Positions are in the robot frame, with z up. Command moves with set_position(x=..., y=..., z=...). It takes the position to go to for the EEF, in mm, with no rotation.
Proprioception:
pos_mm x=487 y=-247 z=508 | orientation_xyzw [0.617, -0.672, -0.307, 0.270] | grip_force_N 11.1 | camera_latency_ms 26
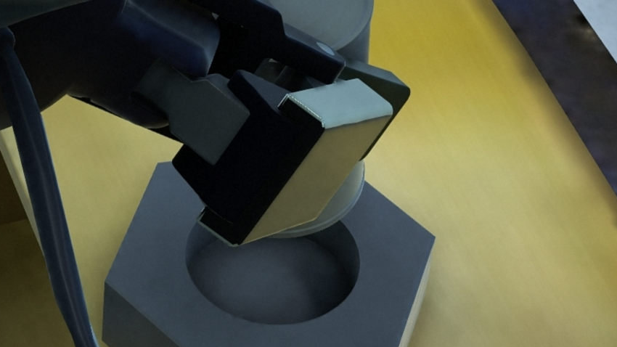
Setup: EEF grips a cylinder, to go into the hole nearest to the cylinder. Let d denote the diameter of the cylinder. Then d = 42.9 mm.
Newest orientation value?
[0.617, -0.672, -0.307, 0.270]

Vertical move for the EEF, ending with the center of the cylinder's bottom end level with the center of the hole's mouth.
set_position(x=487, y=-247, z=482)
